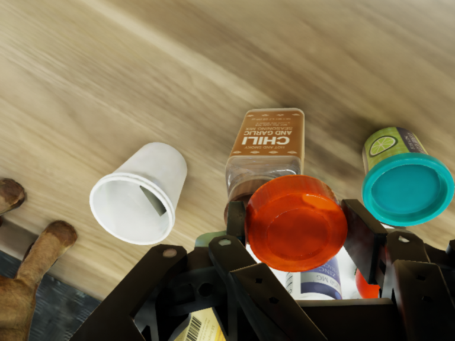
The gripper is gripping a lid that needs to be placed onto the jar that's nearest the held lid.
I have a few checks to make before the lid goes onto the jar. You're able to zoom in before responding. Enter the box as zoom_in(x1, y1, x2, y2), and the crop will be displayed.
zoom_in(175, 50, 455, 330)
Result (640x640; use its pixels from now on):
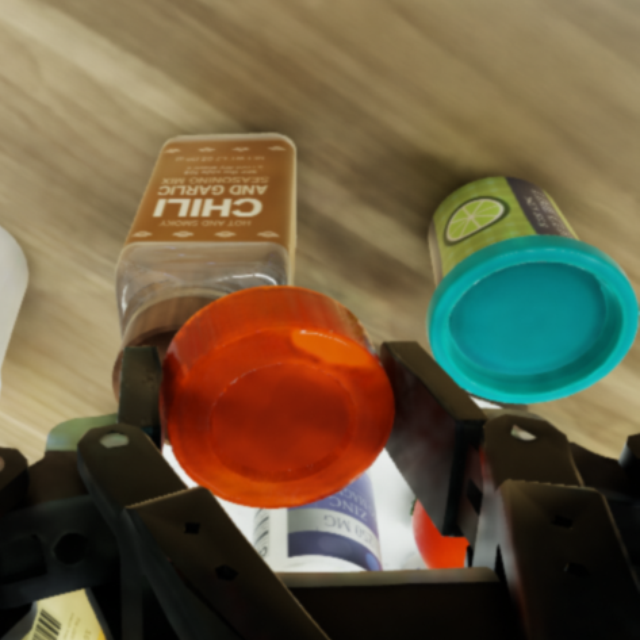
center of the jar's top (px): (191, 391)
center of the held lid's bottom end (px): (267, 379)
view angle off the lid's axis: 36 deg
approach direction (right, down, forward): [0.19, -0.53, 0.83]
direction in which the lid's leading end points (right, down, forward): [-0.01, -0.45, 0.89]
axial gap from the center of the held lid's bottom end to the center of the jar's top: 8.5 mm
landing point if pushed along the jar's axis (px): (269, 354)
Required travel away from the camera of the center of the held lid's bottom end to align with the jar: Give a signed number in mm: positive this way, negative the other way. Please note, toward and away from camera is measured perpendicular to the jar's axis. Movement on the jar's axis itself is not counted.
13.4
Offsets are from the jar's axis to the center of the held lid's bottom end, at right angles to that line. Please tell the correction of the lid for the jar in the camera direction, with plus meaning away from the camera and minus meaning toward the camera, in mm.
+13.4 mm
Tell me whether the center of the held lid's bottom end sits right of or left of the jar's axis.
right
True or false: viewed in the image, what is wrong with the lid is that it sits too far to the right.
True
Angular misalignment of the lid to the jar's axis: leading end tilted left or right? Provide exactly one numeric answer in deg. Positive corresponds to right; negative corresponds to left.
-12
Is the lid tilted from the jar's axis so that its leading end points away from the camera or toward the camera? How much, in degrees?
away, 6 deg
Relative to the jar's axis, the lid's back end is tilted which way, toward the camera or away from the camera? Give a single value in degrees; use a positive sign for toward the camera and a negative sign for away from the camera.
6
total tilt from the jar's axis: 13 deg
